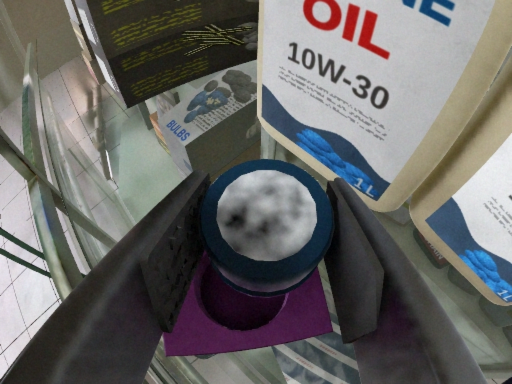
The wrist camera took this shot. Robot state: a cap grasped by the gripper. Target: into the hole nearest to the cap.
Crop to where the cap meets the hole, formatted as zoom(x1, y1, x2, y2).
zoom(160, 114, 430, 384)
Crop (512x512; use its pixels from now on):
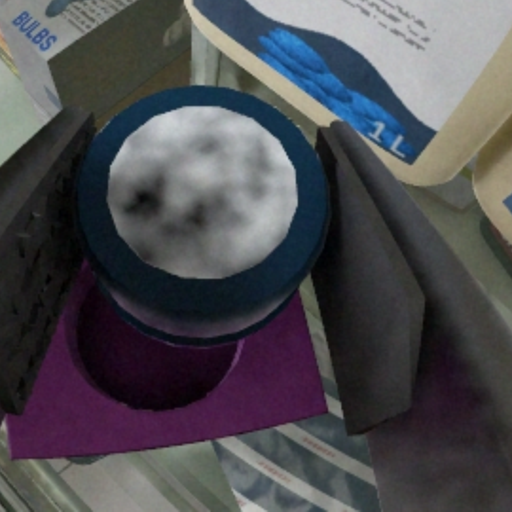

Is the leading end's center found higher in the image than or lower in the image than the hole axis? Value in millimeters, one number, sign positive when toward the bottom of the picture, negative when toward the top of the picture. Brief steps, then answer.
Leading end at (198, 240), hole at (153, 320)
Gap along the axis ≈ 26.9 mm
Pushed straight in, it lands at (194, 277)
Its miss has a component of 43.0 px toward the top of the picture
Scale that way ≈ 3.97 px/mm
Offset = 43.0 / 3.97 = 10.8 mm
So: -10.8

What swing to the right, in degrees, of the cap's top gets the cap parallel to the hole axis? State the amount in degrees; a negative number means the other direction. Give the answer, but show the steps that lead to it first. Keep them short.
Leading end at (198, 240)
20 mm back along its center line: (201, 199)
If it were straight, that would be at (203, 196)
The difference has a component of 1.3 px to the left
At about 6.47 px/mm, that's 1.3 / 6.47 = 0.2 mm
Its top leans asin(0.2 / 20) = 1° that way, so its leading end points to the right
So: +1
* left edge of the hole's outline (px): (63, 317)
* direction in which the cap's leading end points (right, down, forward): [0.01, 0.50, 0.87]
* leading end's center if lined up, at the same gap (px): (146, 294)
